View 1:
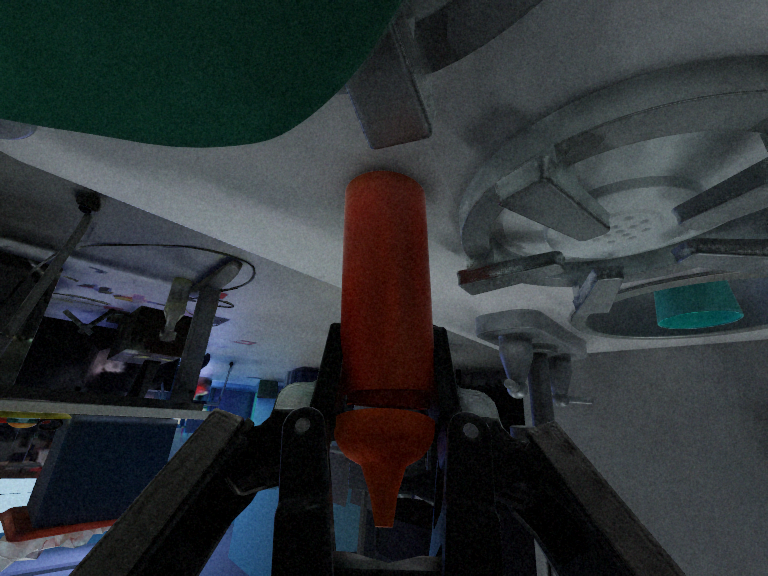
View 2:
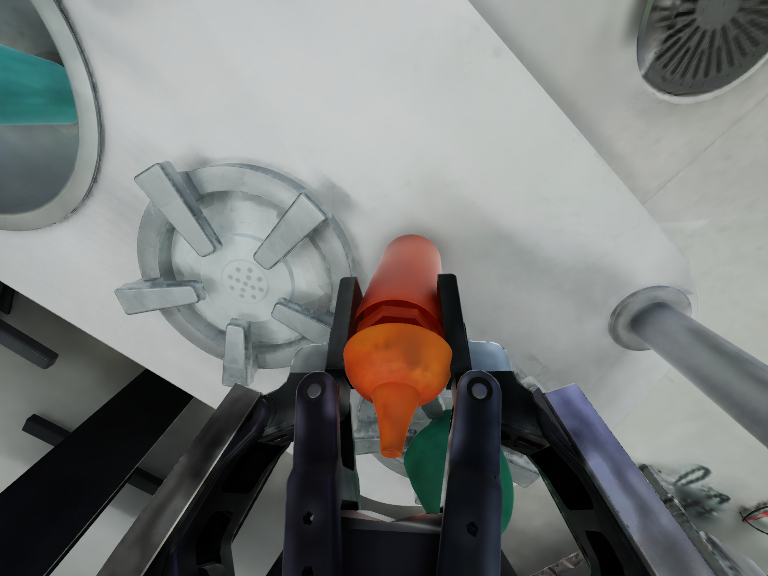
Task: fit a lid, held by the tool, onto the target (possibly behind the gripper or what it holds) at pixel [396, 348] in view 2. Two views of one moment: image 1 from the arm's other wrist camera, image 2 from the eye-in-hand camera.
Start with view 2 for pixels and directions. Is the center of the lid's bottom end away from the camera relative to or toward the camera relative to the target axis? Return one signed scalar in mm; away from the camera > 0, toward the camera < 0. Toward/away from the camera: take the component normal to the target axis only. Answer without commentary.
0.2
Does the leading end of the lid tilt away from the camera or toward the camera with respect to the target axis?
Toward
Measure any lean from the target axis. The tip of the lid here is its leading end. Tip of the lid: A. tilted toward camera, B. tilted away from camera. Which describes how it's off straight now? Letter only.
A
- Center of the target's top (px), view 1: (386, 406)
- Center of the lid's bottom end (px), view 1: (384, 423)
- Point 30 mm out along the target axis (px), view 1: (381, 506)
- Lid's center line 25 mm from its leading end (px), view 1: (380, 509)
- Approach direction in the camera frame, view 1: [0.06, -0.93, 0.36]
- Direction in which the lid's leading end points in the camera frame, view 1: [0.05, -0.80, 0.60]
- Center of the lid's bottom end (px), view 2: (397, 359)
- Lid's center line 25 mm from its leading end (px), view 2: (396, 437)
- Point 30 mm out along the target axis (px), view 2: (392, 419)
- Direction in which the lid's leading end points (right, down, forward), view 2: [0.05, -0.64, 0.77]
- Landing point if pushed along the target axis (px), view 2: (398, 349)
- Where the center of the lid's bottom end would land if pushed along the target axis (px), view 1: (385, 406)
